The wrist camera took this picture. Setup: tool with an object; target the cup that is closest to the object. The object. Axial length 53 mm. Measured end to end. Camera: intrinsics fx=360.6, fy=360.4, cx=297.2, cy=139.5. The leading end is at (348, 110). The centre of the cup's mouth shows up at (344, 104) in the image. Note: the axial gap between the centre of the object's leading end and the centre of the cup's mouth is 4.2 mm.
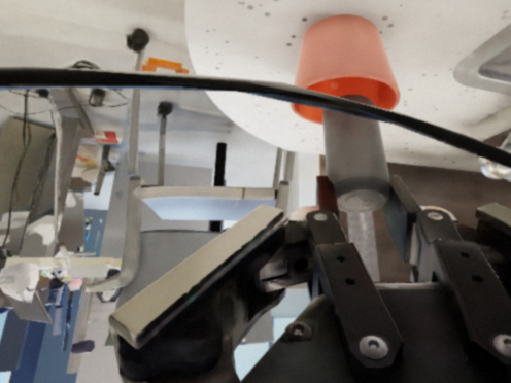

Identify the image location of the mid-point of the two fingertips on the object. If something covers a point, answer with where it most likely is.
(356, 190)

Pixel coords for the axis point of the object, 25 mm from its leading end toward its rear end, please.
(353, 149)

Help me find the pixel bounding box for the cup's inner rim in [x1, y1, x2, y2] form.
[294, 77, 396, 124]

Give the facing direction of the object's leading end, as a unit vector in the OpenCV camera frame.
[-0.01, -0.80, 0.60]

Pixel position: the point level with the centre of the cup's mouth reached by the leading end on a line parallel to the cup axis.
(348, 103)

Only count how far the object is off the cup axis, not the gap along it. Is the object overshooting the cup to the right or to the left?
right

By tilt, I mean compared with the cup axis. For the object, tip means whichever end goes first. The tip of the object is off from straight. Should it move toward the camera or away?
toward

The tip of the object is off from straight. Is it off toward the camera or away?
away

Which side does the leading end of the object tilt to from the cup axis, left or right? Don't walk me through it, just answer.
left

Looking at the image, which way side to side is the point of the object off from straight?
Left

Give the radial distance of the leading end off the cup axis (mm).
2.3
